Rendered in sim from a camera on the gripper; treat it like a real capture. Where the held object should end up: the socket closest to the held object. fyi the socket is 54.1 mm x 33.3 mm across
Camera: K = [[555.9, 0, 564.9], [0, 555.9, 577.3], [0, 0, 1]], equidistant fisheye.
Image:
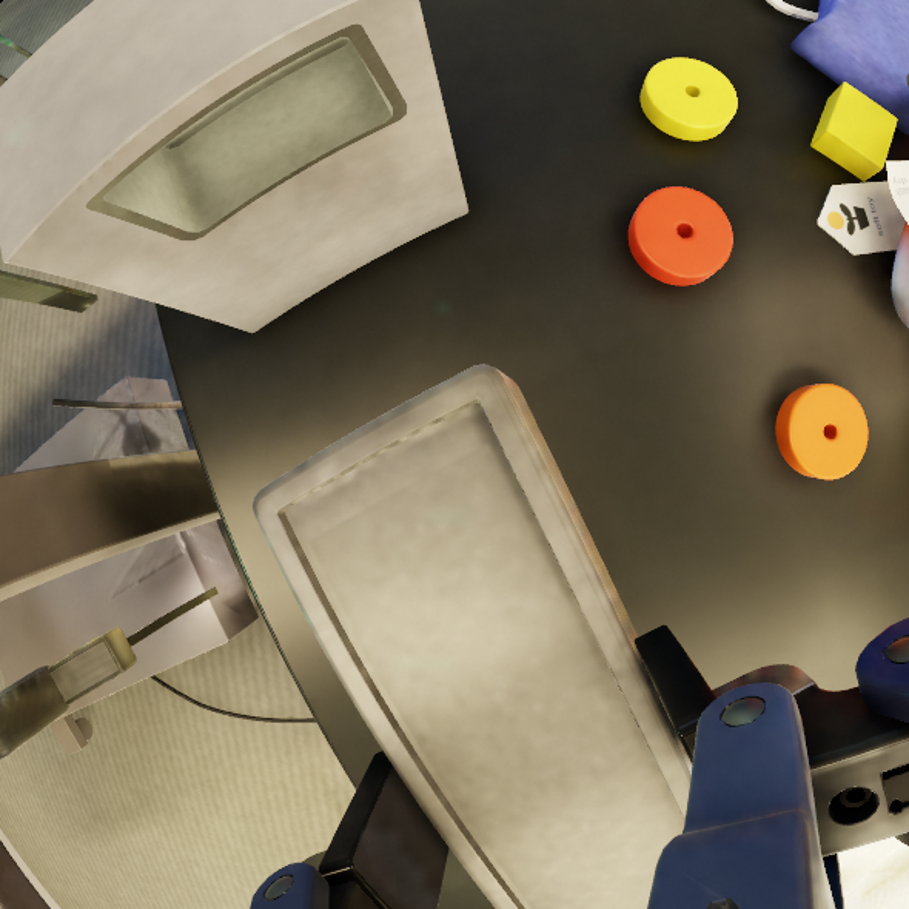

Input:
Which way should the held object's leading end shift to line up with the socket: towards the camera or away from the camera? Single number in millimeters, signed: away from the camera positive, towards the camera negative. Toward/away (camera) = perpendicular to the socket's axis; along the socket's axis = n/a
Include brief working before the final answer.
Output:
Leading end at [385, 427], socket at [255, 144]
Gap along the axis ≈ 65.8 mm
Pushed straight in, it lands at [263, 159]
Its miss has a component of 16.8 px away from the camera
Scale that way ≈ 2.71 px/mm
Offset = 16.8 / 2.71 = 6.2 mm
So: -6.2

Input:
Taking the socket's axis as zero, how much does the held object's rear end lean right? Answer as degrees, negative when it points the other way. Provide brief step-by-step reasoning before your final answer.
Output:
Leading end at [385, 427]
50 mm back along its center line: [507, 661]
If it were straight, that would be at [507, 658]
The difference has a component of 1.2 px left
At about 5.1 px/mm, that's 1.2 / 5.1 = 0.2 mm
Its rear end leans asin(0.2 / 50) = 0° that way
So: 0

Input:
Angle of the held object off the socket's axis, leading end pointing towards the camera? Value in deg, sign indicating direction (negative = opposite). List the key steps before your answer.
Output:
Leading end at [385, 427]
50 mm back along its center line: [507, 661]
If it were straight, that would be at [507, 658]
The difference has a component of 3.2 px towards the camera
At about 1.74 px/mm, that's 3.2 / 1.74 = 1.8 mm
Its rear end leans asin(1.8 / 50) = 2° that way, so its leading end points away from the camera
So: -2
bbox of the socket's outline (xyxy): [101, 28, 395, 241]
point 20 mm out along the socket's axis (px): [285, 215]
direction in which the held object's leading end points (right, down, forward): [-0.43, -0.87, -0.23]
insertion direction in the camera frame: [-0.43, -0.87, -0.26]
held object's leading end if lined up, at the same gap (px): [381, 424]
